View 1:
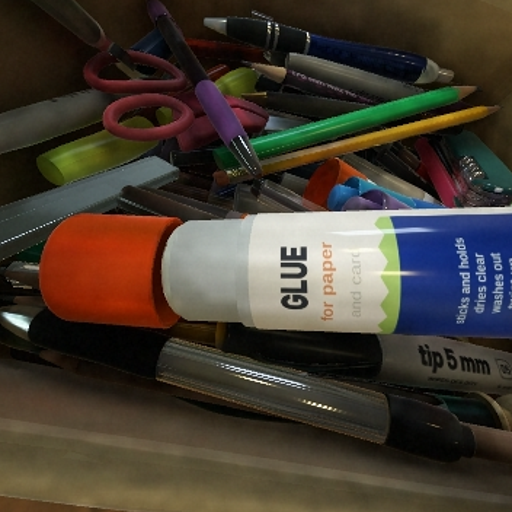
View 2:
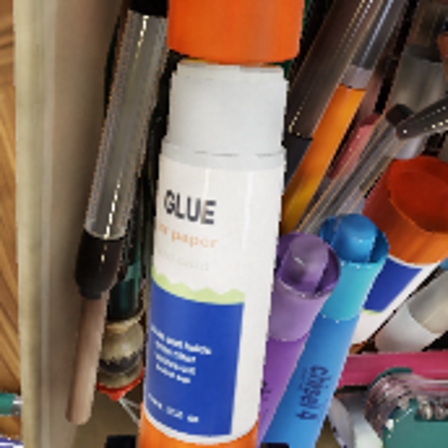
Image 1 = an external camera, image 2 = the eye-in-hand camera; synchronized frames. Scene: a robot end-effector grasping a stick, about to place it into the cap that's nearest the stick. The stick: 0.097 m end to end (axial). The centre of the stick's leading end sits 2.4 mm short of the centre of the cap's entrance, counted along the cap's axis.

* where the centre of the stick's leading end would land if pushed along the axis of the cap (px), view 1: [173, 269]
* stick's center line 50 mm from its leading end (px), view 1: [395, 264]
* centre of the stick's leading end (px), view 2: [230, 62]
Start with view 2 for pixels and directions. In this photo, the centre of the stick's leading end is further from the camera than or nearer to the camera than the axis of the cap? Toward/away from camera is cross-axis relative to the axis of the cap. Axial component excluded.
nearer
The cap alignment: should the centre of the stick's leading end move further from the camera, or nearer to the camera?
further
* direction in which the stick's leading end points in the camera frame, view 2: [0.06, -0.98, -0.17]
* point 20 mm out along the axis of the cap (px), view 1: [253, 274]
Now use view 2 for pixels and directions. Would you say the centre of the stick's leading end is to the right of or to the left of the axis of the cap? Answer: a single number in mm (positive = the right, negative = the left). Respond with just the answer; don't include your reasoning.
0.0
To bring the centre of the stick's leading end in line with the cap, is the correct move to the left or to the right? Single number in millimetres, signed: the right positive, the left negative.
0.0
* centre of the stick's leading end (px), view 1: [182, 269]
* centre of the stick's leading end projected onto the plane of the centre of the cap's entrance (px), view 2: [231, 50]
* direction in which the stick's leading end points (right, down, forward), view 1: [-0.98, 0.04, 0.19]
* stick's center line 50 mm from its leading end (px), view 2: [213, 289]
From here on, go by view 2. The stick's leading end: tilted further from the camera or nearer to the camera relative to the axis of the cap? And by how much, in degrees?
further, 7.8°
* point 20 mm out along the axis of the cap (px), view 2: [224, 140]
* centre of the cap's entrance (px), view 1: [175, 271]
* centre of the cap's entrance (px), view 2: [231, 49]
